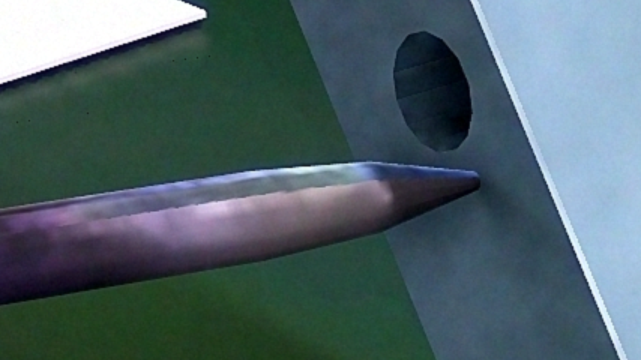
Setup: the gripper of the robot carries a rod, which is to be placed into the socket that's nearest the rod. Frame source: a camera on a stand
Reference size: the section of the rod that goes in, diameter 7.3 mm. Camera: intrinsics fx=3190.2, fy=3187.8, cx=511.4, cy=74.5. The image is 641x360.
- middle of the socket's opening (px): (432, 92)
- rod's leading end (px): (475, 181)
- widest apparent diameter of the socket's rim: 125 px
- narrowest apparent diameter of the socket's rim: 72 px
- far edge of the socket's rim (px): (397, 103)
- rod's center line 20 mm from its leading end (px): (299, 209)
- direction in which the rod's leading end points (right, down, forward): [0.82, -0.11, 0.56]
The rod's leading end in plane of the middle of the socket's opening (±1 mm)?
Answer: yes
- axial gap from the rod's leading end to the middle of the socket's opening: 0.5 mm
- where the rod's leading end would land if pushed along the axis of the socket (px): (478, 180)
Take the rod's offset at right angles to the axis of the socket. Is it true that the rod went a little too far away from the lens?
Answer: No
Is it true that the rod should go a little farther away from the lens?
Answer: Yes
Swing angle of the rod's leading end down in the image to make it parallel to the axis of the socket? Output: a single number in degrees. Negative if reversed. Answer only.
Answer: -7
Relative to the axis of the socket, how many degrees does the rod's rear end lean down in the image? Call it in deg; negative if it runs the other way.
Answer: -7
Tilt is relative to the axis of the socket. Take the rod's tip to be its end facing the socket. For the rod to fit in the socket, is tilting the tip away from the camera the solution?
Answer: Yes
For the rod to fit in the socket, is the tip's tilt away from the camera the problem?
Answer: No
